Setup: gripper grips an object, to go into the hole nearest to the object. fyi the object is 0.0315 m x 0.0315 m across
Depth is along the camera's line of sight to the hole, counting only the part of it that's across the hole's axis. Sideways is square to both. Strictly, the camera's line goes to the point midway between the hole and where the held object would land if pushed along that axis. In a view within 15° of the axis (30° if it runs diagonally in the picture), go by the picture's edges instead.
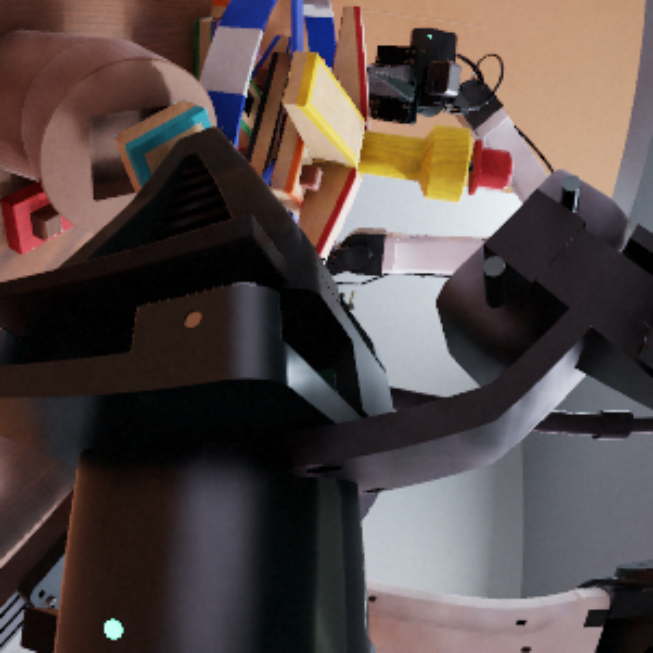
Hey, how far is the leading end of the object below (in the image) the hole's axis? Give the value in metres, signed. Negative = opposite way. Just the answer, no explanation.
-0.0075
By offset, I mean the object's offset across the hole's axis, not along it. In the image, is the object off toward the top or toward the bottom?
Top
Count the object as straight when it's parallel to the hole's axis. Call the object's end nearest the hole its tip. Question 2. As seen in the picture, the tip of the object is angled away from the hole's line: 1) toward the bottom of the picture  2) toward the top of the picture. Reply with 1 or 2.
1
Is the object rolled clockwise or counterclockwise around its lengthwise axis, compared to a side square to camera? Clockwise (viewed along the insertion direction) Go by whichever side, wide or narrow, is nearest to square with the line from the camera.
clockwise
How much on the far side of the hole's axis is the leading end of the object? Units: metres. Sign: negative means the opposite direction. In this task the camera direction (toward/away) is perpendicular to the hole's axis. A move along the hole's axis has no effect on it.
0.0031
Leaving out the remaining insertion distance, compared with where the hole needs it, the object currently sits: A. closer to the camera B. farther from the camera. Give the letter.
B
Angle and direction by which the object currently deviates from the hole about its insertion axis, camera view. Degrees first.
18° counterclockwise
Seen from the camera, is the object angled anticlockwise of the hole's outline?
Yes
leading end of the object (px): [161, 152]
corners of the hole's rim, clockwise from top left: [88, 116], [176, 104], [174, 184], [93, 201]
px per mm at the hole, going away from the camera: 2.2
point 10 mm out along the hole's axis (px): [144, 163]
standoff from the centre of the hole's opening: 0.0082 m
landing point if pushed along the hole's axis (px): [152, 144]
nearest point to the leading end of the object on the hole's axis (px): [142, 161]
